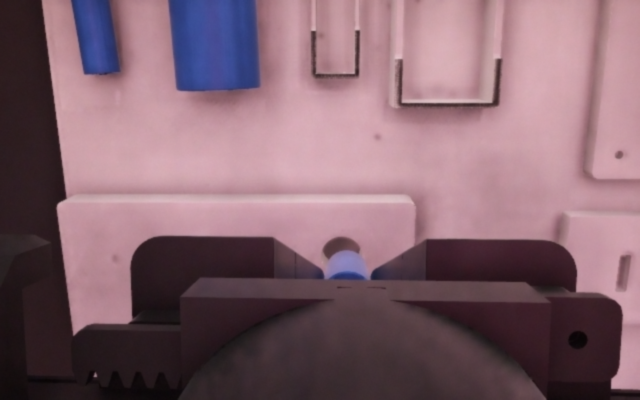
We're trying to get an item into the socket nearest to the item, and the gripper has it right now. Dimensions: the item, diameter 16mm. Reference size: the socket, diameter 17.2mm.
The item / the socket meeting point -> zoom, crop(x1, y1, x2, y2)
crop(290, 210, 400, 320)
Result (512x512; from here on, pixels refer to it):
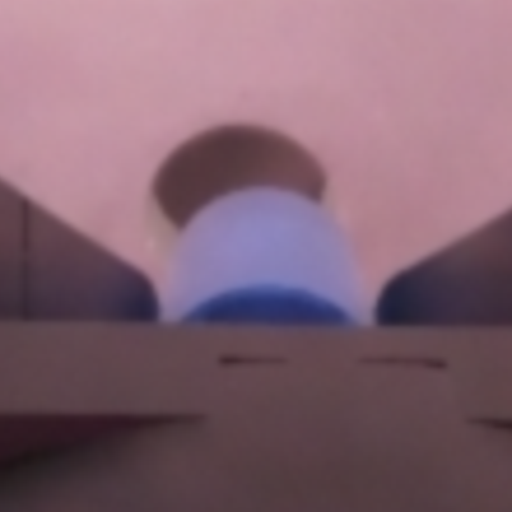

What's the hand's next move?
Tilt the item's back end 12 degrees away from the camera, pivoting on its leading end. Shift the item 1.8 mm left and 1.5 mm away from the camera. Then slide it straight in.
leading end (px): (263, 282)
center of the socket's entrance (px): (240, 216)
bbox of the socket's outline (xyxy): [145, 126, 334, 305]
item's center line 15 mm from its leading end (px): (264, 314)
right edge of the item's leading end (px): (360, 278)
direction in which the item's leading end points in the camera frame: [0.04, -0.03, 1.00]
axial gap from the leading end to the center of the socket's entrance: 19.9 mm
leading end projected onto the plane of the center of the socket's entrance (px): (259, 200)
